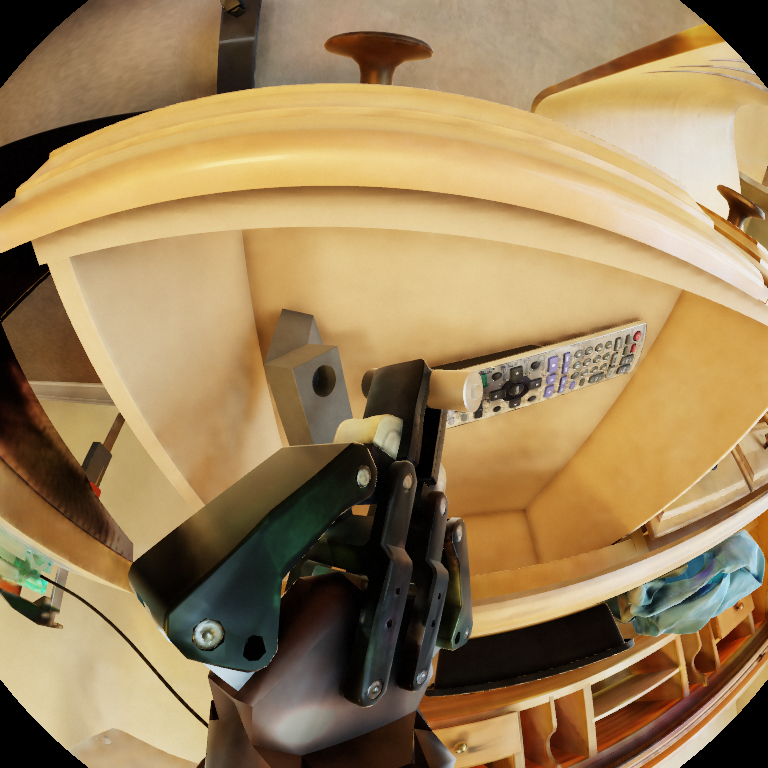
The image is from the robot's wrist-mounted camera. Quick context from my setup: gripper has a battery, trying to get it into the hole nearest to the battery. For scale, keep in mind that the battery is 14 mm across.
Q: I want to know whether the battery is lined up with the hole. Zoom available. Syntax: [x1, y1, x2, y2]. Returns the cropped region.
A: [280, 260, 520, 500]
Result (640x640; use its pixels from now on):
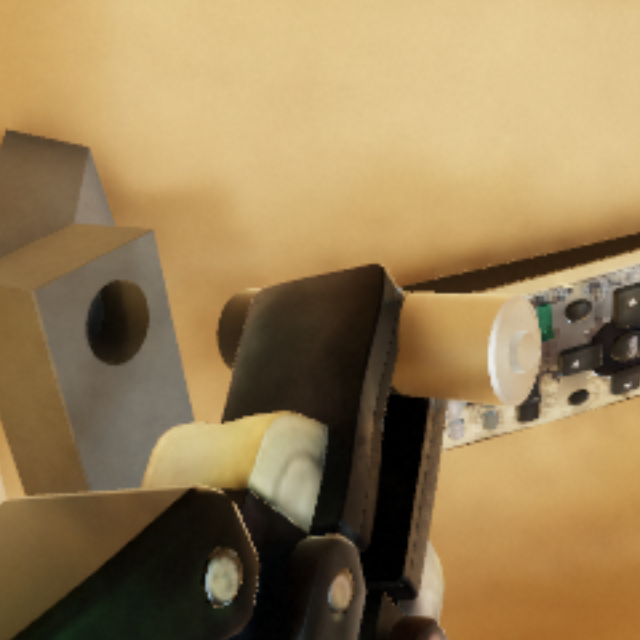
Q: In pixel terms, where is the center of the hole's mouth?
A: (118, 322)
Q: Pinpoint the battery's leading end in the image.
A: (248, 333)
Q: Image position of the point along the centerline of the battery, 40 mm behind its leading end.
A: (464, 347)
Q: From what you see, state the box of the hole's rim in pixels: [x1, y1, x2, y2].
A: [86, 279, 149, 365]
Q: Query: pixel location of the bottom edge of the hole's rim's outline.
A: (111, 365)
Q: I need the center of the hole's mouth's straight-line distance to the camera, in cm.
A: 15.7 cm
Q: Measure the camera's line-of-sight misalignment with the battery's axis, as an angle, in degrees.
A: 44.9 degrees
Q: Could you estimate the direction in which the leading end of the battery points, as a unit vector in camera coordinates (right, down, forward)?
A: [-0.73, -0.05, 0.68]
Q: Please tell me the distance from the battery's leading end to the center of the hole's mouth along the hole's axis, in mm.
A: 25.9 mm
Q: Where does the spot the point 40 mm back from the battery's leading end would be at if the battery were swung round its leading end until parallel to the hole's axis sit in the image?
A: (480, 371)
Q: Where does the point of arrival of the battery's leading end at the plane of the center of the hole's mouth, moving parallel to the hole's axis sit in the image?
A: (133, 314)
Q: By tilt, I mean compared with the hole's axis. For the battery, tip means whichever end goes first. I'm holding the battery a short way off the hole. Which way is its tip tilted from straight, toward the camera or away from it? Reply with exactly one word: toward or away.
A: away
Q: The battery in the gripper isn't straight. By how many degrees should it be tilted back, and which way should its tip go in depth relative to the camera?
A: 7.7°, tip toward the camera
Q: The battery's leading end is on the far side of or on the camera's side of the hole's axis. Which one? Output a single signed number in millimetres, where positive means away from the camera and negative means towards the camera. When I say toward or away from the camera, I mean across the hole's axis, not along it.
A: 3.3
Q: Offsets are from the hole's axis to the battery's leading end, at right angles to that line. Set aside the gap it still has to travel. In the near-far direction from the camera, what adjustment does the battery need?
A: Move it nearer the camera.
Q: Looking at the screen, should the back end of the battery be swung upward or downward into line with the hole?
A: downward
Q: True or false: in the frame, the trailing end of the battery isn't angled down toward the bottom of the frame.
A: True
